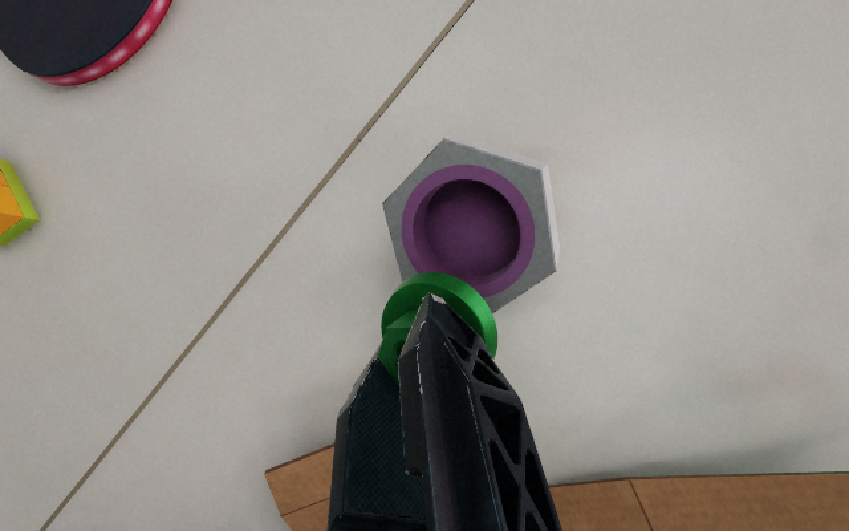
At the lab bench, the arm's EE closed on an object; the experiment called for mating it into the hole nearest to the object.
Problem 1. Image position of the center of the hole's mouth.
(463, 235)

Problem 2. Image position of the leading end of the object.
(438, 329)

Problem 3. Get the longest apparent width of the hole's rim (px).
110

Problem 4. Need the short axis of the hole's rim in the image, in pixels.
104

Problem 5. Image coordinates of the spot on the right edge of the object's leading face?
(498, 343)

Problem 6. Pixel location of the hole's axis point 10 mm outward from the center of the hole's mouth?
(456, 242)

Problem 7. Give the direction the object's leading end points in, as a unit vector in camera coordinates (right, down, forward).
[0.43, -0.23, 0.87]

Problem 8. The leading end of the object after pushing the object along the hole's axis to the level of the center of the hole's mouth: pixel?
(461, 297)

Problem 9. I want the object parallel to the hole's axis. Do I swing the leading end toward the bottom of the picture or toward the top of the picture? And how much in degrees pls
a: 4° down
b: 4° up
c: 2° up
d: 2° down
b

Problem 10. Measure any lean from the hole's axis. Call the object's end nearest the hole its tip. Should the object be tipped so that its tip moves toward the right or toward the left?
Its tip should move toward the left.

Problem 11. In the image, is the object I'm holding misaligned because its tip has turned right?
Yes

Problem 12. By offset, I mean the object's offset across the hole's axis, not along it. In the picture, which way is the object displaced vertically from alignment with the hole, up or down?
Down

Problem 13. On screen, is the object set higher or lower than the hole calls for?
lower

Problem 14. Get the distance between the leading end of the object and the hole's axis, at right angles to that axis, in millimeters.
27
